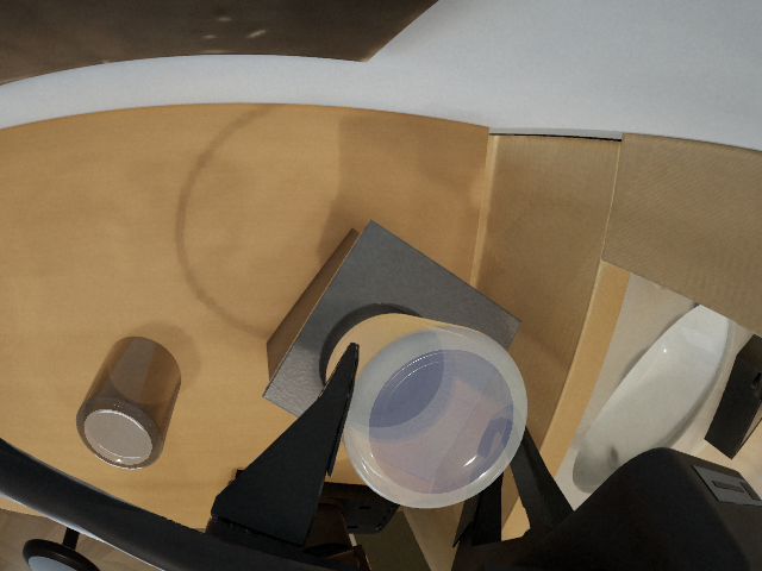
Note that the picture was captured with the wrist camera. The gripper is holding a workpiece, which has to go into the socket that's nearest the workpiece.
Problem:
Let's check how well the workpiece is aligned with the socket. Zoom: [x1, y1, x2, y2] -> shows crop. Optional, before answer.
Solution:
[250, 270, 470, 490]
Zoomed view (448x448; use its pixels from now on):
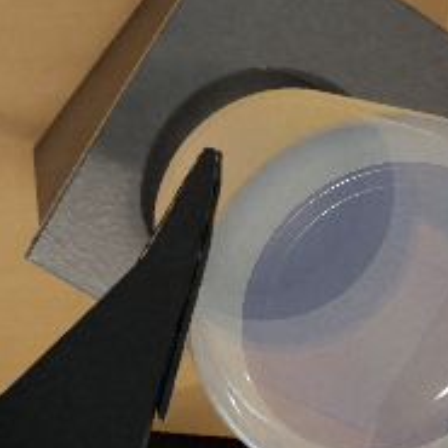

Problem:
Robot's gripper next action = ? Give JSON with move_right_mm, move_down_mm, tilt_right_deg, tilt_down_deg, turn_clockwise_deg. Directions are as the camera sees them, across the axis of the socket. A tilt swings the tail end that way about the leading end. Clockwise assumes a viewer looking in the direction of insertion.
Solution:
{"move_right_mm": 0.0, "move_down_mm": -3.5, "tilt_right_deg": 1, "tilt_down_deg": 0, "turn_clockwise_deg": 0}
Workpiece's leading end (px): (291, 225)
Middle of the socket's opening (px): (271, 196)
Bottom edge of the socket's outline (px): (271, 320)
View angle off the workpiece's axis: 17 deg

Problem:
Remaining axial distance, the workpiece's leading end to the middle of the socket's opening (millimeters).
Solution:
Can't tell exactly from nearly end-on: probably 22 to 46 mm. A side view would help.
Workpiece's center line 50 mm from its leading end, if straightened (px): (349, 271)
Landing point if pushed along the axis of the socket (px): (271, 208)
